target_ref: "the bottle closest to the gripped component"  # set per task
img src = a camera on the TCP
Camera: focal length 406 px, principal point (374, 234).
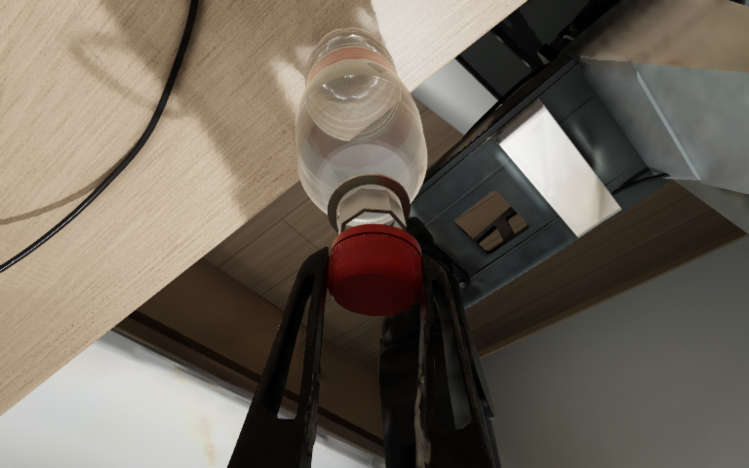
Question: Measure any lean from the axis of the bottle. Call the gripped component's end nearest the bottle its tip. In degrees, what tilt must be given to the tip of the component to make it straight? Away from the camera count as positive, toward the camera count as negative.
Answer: +12°
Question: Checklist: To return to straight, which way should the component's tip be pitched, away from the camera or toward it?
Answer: The tip should be pitched 12° away from the camera.
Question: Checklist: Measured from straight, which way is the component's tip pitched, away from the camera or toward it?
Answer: The tip is pitched 12° toward the camera.
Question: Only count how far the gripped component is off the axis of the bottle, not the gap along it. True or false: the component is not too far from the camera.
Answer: True
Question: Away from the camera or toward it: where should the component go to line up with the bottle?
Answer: Away from it
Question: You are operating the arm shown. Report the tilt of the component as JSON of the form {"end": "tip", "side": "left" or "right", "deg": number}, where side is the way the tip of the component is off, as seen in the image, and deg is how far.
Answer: {"end": "tip", "side": "right", "deg": 9}
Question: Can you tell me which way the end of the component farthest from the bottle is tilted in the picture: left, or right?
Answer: Left
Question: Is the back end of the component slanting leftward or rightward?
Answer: It slants leftward.
